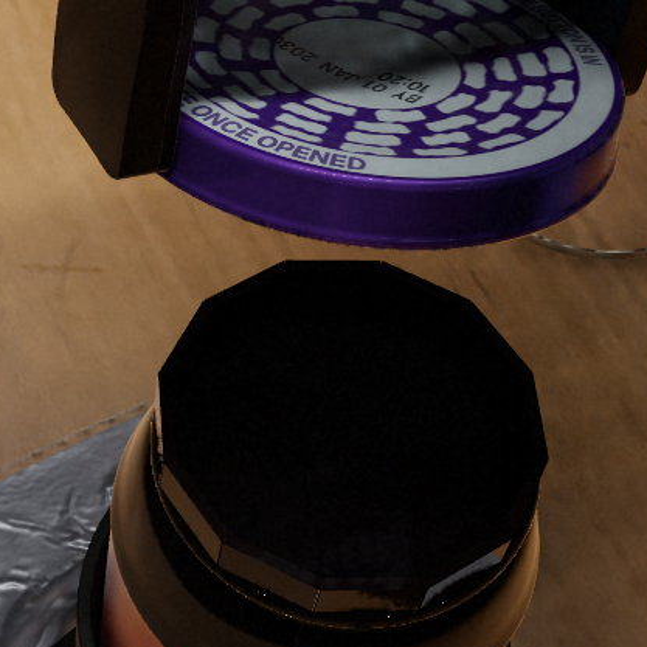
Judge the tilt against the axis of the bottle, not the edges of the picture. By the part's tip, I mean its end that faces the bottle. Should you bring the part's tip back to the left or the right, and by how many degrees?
The left, 4°

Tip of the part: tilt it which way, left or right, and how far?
4° to the left

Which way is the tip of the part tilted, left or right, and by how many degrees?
Right, 4 degrees

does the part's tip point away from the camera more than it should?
no

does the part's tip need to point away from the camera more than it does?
yes

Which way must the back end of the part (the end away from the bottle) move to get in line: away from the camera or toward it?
Toward it

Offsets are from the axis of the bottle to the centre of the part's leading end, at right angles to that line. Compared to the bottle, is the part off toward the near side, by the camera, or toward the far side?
Toward the far side, 10 mm.

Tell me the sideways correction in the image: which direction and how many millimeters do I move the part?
Right, 10 mm

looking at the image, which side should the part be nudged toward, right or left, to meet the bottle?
right

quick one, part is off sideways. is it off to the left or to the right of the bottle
to the left
